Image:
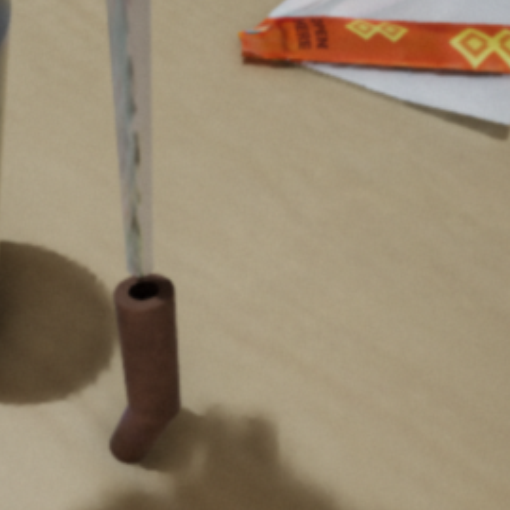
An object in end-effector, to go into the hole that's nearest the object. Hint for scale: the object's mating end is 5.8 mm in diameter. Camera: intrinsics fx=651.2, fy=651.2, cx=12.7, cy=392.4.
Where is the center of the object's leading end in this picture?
[140, 265]
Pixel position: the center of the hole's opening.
[143, 290]
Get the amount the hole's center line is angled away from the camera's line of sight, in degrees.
54 degrees
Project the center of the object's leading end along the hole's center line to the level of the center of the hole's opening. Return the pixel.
[142, 290]
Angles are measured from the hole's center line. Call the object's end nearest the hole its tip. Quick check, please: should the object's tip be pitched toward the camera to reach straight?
Yes
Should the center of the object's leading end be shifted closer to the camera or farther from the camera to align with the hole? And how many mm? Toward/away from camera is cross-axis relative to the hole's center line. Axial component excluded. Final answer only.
closer, 0.1 mm
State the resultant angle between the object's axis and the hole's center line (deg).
20 degrees
